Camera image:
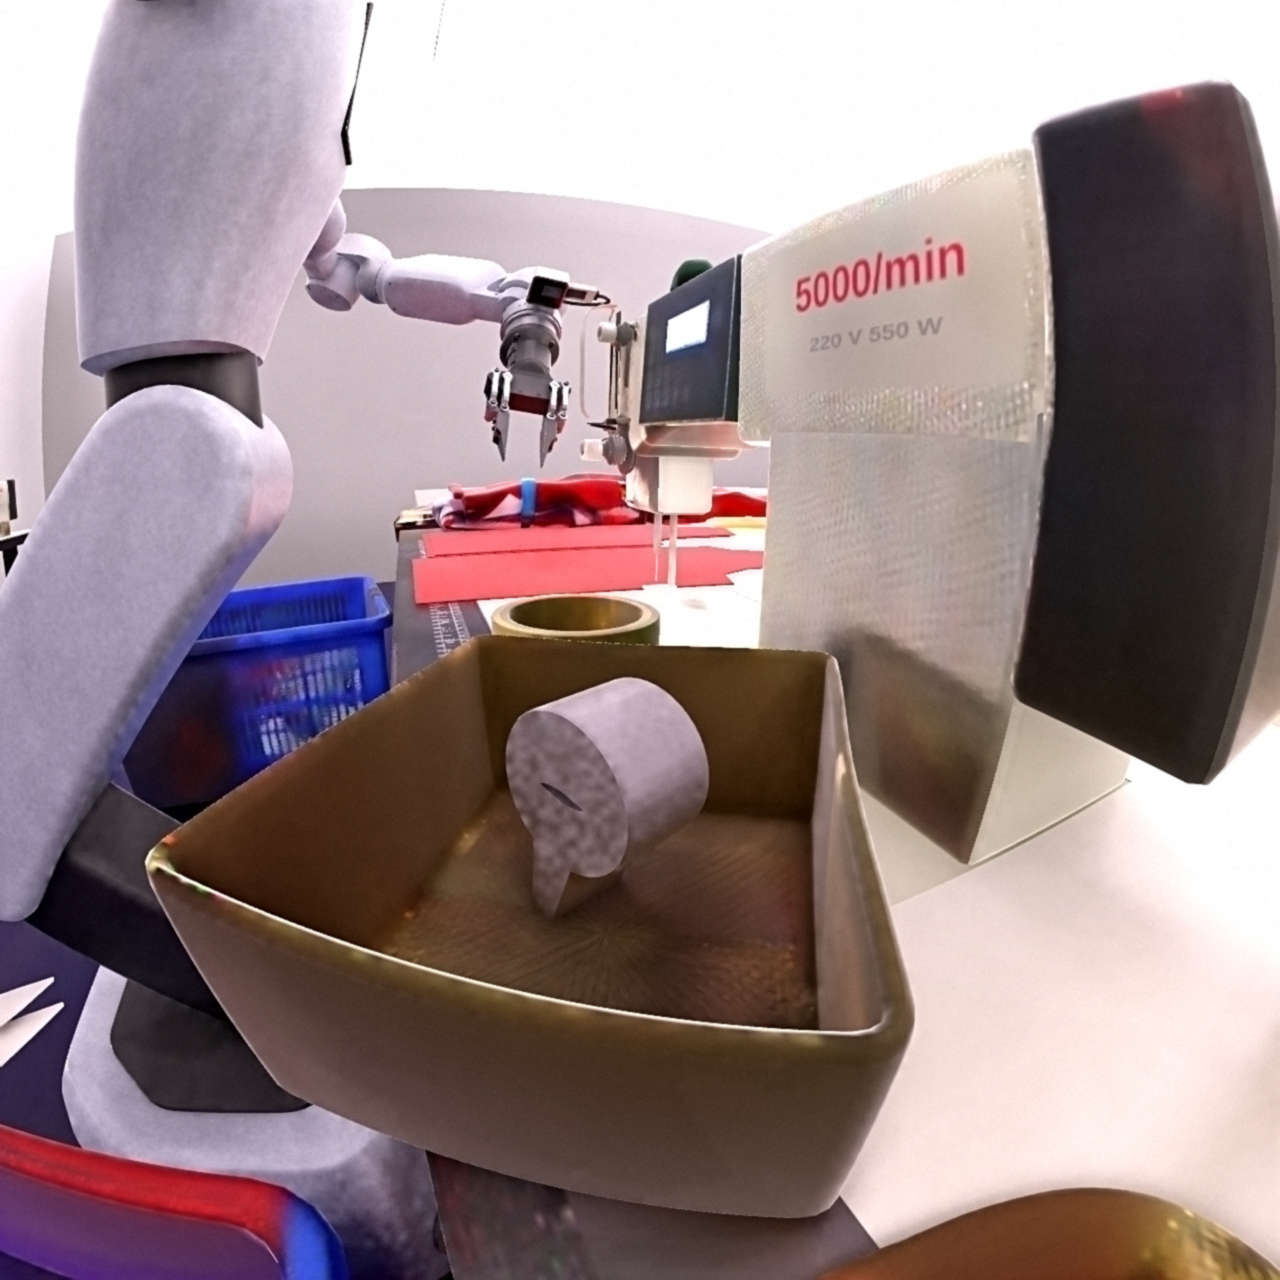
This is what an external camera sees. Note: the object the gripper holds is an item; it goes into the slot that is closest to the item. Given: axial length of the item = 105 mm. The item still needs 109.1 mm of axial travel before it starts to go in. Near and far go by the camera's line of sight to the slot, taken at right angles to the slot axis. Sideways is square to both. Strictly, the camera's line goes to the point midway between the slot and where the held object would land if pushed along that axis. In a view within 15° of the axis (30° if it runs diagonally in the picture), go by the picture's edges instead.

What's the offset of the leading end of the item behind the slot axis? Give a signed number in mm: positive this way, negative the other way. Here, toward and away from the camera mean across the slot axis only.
3

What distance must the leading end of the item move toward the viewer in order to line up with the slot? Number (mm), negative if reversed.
3

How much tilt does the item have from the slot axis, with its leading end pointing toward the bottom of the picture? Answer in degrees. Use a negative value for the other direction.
-10

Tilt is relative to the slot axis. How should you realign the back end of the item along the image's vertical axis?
Tilt it up
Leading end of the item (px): (58, 991)
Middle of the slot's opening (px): (561, 796)
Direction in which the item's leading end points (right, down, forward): [0.56, -0.35, 0.75]
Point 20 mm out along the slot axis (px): (487, 831)
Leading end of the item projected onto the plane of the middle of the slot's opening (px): (550, 789)
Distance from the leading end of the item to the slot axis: 4 mm
